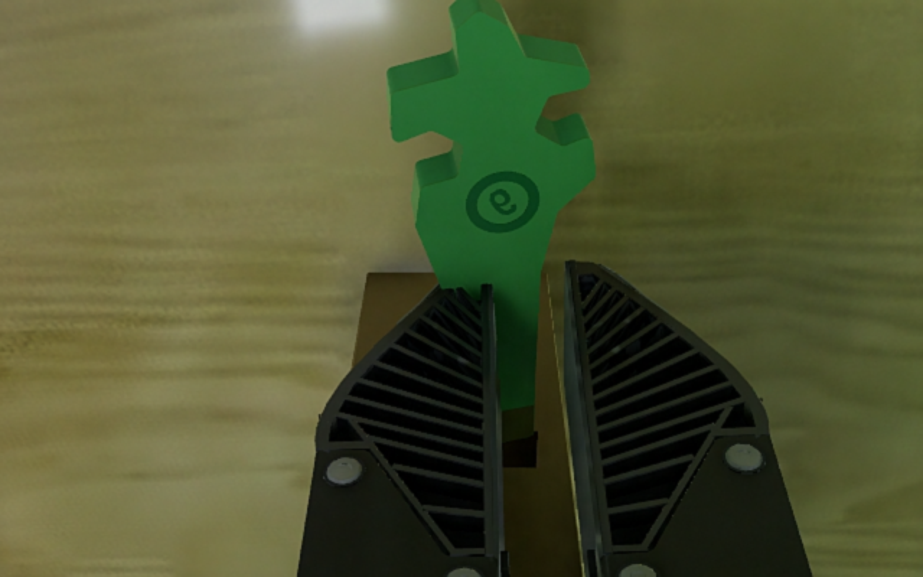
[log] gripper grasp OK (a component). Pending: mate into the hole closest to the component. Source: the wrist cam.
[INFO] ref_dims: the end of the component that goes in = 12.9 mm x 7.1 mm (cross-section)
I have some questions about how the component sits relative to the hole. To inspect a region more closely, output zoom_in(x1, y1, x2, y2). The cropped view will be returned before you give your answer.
zoom_in(290, 180, 620, 510)
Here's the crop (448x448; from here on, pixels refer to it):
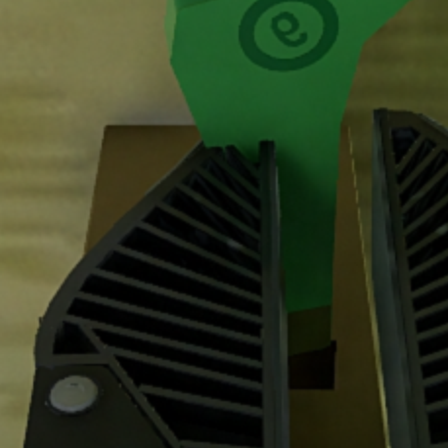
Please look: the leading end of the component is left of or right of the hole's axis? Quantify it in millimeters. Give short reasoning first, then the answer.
Leading end at [276, 341], hole at [277, 364]
Gap along the axis ≈ 4.4 mm
Pushed straight in, it lands at [276, 367]
Its miss has a component of 1.4 px left
Scale that way ≈ 7.29 px/mm
Offset = 1.4 / 7.29 = 0.2 mm
Answer: left, 0.2 mm
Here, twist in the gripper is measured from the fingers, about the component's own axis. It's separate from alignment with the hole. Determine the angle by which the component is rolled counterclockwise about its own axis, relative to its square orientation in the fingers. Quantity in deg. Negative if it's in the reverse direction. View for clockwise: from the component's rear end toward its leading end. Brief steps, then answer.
Across its leading end, its midline runs from [232, 346] to [320, 336]
Square in the fingers, that would run from [231, 342] to [321, 340]
So it's rolled about 8° counterclockwise
Answer: 8
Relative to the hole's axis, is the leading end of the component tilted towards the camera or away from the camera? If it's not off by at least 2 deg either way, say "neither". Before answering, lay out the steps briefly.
If it were straight, the component would be seen about 52° from end-on
It's seen about 43° from end-on
Its rear end leans 52 - 43 = 9° towards the camera, so its leading end points away from the camera
Answer: away
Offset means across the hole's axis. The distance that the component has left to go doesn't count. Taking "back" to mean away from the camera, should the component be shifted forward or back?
back
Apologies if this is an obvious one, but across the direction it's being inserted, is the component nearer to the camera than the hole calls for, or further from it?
nearer
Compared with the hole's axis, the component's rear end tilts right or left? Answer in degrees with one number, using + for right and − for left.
-1
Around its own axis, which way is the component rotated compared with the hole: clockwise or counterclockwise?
counterclockwise
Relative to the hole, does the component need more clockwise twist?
Yes.
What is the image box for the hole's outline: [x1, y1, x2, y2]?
[216, 339, 340, 390]
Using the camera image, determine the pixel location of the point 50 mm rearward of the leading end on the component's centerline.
[273, 41]
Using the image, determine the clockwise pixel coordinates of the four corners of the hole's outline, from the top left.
[217, 339], [336, 339], [340, 390], [216, 389]
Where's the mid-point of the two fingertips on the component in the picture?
[280, 199]
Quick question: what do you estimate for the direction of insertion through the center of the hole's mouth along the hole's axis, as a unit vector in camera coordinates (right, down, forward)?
[0.00, 0.86, 0.51]
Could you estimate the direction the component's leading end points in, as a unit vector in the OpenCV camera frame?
[0.03, 0.77, 0.64]
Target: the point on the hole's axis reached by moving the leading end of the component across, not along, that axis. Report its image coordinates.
[278, 338]
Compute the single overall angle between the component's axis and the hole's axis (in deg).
10 deg
